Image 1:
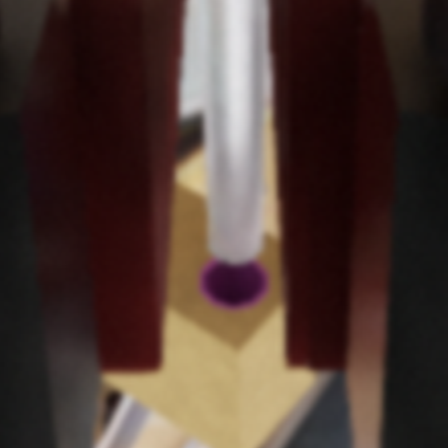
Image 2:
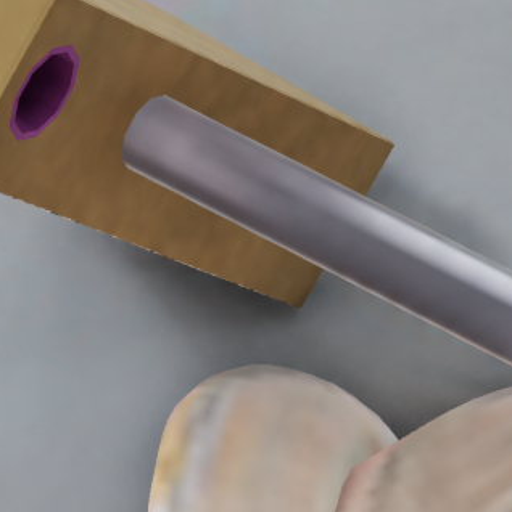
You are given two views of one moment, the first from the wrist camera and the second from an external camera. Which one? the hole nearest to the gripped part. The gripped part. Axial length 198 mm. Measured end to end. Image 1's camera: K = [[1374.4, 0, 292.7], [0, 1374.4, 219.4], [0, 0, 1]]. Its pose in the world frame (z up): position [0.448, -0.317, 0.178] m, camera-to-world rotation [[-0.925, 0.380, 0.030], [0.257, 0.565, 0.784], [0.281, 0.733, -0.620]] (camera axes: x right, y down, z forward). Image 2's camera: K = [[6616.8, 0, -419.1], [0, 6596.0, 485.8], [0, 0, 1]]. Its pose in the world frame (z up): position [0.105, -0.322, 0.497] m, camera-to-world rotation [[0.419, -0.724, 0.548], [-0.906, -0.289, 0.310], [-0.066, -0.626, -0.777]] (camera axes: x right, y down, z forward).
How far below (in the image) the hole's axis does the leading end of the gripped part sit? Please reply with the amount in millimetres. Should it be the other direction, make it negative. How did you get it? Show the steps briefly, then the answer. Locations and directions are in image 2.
Leading end at (145, 131), hole at (44, 92)
Gap along the axis ≈ 11.0 mm
Pushed straight in, it lands at (46, 73)
Its miss has a component of 18.0 px up in the image
Scale that way ≈ 11.49 px/mm
Offset = 18.0 / 11.49 = 1.6 mm
Final answer: -1.6

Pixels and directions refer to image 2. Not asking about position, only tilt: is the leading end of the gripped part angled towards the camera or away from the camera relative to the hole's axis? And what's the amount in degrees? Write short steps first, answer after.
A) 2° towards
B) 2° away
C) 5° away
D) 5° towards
If it were straight, the gripped part would be seen about 65° from end-on
It's seen about 63° from end-on
Its rear end leans 65 - 63 = 2° towards the camera, so its leading end points away from the camera
Final answer: B

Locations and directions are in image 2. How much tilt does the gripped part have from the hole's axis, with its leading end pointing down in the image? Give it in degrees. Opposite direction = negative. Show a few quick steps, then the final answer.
Leading end at (145, 131)
30 mm back along its center line: (428, 275)
If it were straight, that would be at (424, 295)
The difference has a component of 19.0 px up in the image
At about 11.91 px/mm, that's 19.0 / 11.91 = 1.6 mm
Its rear end leans asin(1.6 / 30) = 3° that way, so its leading end points down in the image
Final answer: 3
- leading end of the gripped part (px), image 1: (235, 242)
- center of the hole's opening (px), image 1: (234, 281)
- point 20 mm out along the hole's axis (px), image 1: (232, 181)
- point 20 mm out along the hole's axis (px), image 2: (225, 199)
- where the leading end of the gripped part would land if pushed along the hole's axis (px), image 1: (236, 295)
